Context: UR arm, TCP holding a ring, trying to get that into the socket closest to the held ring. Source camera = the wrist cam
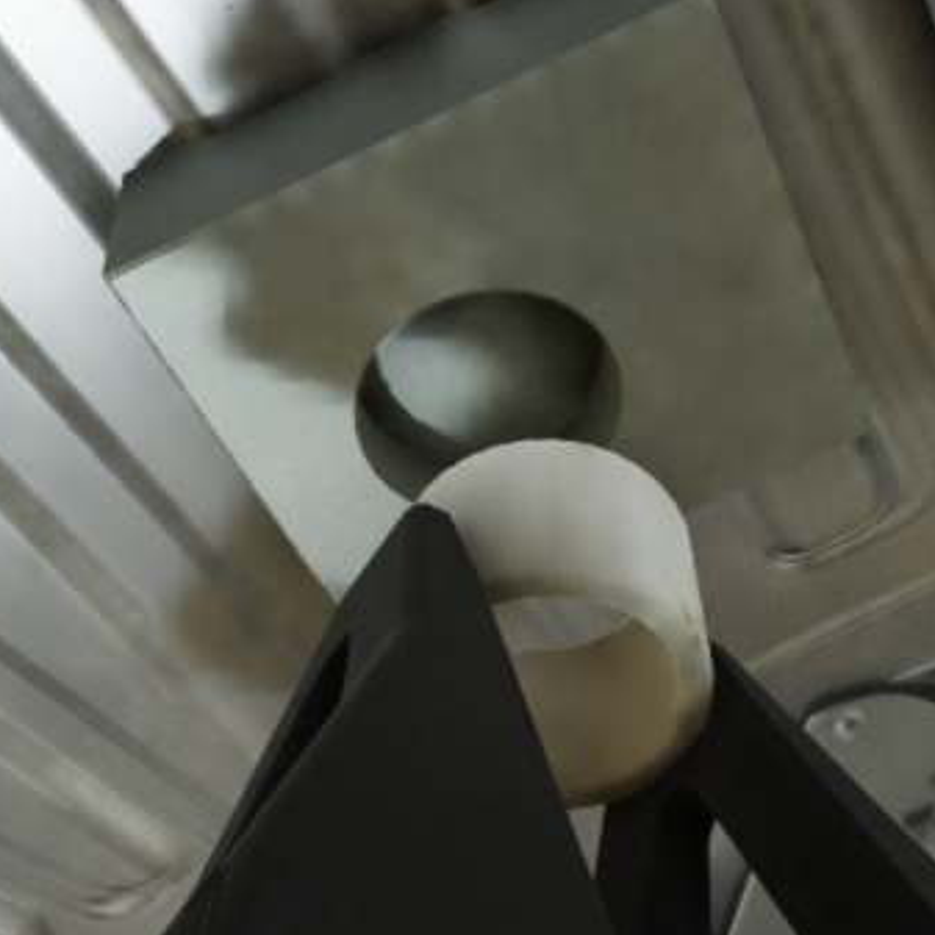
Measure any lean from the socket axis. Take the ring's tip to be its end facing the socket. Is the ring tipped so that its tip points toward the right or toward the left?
Its tip points toward the right.
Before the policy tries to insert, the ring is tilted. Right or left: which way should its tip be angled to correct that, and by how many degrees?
Left, 7 degrees
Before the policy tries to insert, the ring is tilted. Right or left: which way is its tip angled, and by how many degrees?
Right, 7 degrees
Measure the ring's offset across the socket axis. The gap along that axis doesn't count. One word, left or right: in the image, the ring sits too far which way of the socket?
right
